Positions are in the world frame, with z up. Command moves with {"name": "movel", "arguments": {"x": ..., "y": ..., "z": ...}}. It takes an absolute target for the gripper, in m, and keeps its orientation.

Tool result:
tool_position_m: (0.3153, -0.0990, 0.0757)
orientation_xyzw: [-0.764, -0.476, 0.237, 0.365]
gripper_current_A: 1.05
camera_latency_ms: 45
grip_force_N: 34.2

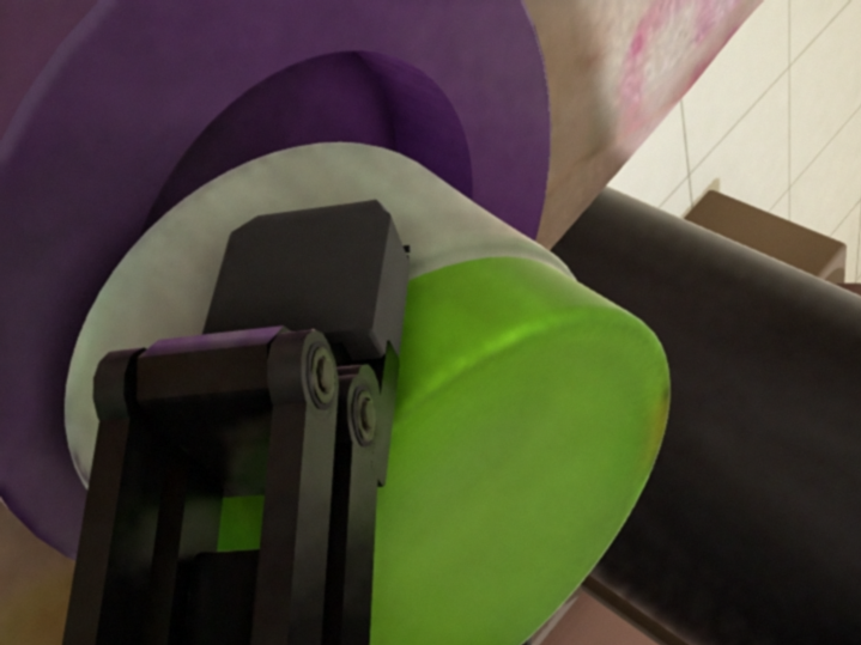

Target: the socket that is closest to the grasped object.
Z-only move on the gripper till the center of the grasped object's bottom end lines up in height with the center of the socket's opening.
{"name": "movel", "arguments": {"x": 0.3153, "y": -0.0990, "z": 0.0707}}
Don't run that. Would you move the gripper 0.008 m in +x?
{"name": "movel", "arguments": {"x": 0.3233, "y": -0.0990, "z": 0.0757}}
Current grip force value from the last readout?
34.2 N
